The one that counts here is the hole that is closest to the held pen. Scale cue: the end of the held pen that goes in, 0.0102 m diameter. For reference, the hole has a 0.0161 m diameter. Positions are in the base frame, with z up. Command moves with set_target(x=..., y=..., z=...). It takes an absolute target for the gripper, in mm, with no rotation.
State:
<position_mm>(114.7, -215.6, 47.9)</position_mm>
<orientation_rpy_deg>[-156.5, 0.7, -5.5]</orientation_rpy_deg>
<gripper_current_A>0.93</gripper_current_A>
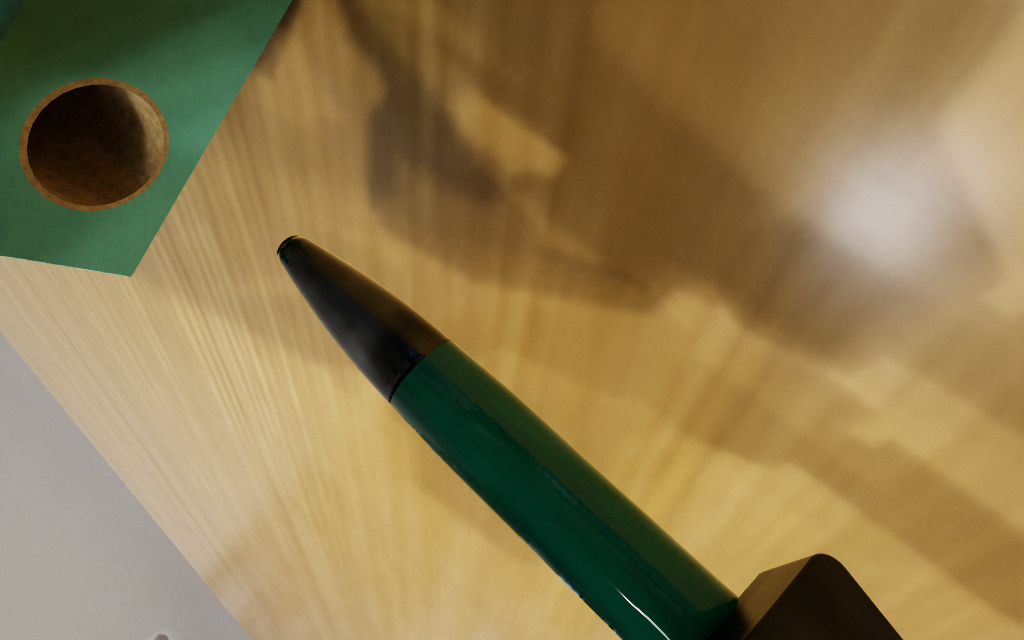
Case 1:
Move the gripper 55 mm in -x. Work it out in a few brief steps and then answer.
Now at (114.7, -215.6, 47.9)
Move by (-55.0, 0.0, 0.0)
x: 114.7 - 55.0 = 59.7
y: -215.6 + 0.0 = -215.6
z: 47.9 + 0.0 = 47.9
Final answer: set_target(x=59.7, y=-215.6, z=47.9)
